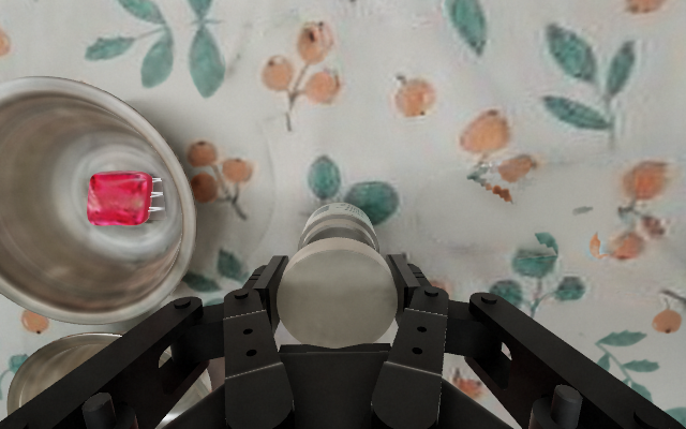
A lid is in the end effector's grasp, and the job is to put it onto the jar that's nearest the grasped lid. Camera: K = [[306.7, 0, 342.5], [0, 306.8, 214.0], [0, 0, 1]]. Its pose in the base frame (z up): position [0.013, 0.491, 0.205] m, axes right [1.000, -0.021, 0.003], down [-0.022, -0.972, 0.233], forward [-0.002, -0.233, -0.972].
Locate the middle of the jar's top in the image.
[338, 261]

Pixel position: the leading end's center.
[337, 289]

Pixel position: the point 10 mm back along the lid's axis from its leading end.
[337, 301]

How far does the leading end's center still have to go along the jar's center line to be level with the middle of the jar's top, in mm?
28.4 mm

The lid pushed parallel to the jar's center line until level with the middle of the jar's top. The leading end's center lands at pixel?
[338, 264]

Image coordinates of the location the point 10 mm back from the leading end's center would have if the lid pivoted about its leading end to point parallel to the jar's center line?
[337, 300]

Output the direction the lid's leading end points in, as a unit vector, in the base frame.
[0.00, 0.08, -1.00]

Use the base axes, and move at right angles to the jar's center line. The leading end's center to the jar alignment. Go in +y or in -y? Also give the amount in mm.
1.7 mm +y

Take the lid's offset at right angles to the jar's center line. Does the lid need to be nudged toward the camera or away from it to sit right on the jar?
Toward it

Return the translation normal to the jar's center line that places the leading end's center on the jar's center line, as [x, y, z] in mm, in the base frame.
[0.0, 1.7, 0.0]
